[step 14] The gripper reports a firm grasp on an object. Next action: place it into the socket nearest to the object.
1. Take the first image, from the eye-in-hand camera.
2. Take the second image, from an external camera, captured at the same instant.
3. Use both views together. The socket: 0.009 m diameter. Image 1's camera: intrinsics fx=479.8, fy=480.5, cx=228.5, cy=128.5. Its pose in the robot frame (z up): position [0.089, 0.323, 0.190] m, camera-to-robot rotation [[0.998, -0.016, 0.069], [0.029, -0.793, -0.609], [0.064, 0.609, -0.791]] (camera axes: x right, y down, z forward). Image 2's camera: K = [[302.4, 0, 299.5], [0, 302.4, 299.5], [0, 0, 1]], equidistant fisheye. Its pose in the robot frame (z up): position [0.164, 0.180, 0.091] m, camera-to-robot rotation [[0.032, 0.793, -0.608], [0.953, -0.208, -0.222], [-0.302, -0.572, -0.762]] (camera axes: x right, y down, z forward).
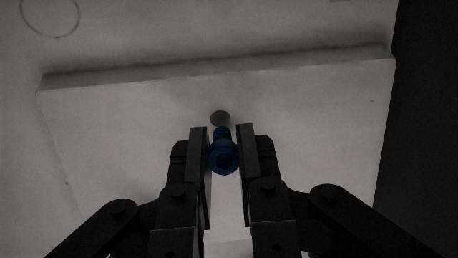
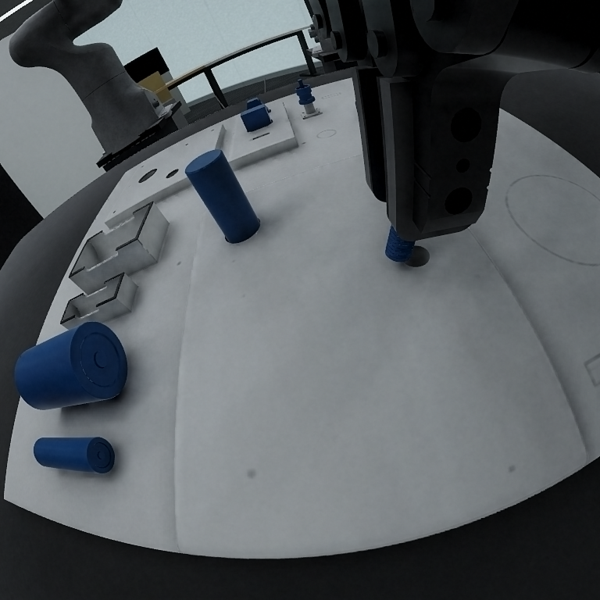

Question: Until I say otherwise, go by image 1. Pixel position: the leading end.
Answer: (221, 134)
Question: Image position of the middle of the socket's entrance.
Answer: (220, 118)
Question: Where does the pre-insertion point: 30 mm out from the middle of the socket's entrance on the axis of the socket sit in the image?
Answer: (224, 164)
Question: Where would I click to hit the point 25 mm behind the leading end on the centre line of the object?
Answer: (223, 157)
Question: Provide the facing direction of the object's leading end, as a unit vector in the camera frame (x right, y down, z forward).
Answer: [-0.05, -0.36, 0.93]
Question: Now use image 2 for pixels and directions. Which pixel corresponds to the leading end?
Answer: (397, 253)
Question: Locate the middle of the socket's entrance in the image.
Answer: (415, 255)
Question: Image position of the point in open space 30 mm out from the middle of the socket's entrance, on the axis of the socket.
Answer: (410, 174)
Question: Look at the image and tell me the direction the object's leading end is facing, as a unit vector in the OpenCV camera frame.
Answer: [0.02, 0.63, 0.78]
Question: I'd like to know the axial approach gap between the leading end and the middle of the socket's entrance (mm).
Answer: 3.4 mm
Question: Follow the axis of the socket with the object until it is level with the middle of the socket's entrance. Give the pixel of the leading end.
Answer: (398, 260)
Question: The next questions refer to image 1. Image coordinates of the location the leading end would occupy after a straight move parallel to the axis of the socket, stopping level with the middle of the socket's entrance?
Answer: (221, 129)
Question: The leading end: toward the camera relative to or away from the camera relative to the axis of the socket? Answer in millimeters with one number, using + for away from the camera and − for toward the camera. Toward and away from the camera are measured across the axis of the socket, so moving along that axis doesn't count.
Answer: 5.8
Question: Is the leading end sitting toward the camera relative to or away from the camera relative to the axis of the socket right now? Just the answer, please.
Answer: away
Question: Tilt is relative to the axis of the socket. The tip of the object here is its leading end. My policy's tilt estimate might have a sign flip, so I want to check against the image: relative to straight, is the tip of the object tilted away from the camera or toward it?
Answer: The tip is tilted away from the camera.
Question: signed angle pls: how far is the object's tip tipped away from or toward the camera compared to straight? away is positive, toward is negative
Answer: +17°
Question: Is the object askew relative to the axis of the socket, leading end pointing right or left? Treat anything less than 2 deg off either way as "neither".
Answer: neither
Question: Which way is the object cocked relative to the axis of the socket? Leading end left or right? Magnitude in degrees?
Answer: 0 deg
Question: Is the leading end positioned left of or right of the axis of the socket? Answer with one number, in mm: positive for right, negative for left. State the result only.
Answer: 0.1
